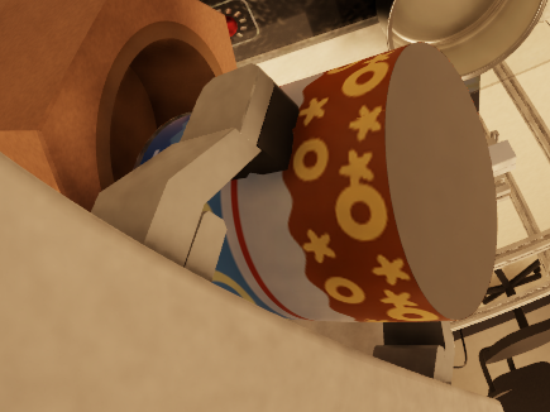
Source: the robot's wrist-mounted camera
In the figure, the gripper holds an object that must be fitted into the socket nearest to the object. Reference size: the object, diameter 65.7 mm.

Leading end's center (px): (214, 212)
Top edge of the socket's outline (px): (184, 41)
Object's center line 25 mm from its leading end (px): (272, 206)
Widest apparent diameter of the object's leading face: 204 px
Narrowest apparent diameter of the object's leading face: 154 px
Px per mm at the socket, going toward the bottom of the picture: 3.0
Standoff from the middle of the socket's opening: 12 mm
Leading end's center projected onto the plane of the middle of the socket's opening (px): (182, 210)

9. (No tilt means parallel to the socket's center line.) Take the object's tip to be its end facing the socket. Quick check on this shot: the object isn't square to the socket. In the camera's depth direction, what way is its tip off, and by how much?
Away from the camera, 18.1°

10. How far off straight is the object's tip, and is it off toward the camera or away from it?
18.1°, away from the camera
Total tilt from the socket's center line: 19.4°
